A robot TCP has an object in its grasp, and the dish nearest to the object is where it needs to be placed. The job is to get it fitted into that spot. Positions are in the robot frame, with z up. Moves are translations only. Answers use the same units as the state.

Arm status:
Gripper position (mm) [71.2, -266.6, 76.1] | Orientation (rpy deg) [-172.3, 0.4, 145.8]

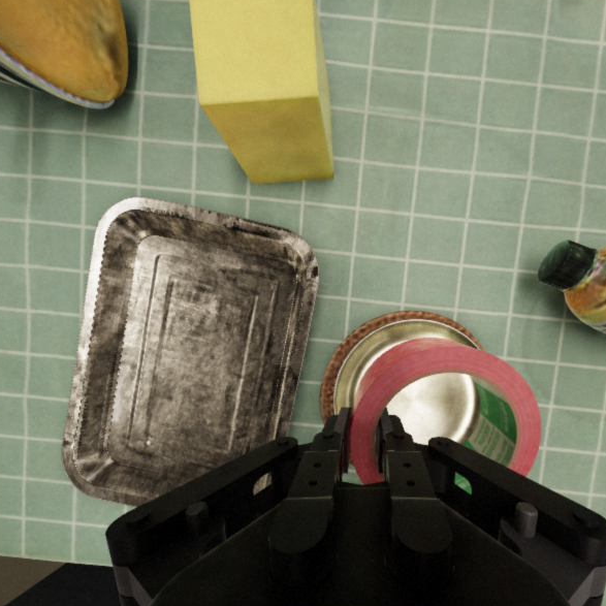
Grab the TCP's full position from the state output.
[71.2, -266.6, 76.1]
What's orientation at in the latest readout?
[-172.3, 0.4, 145.8]
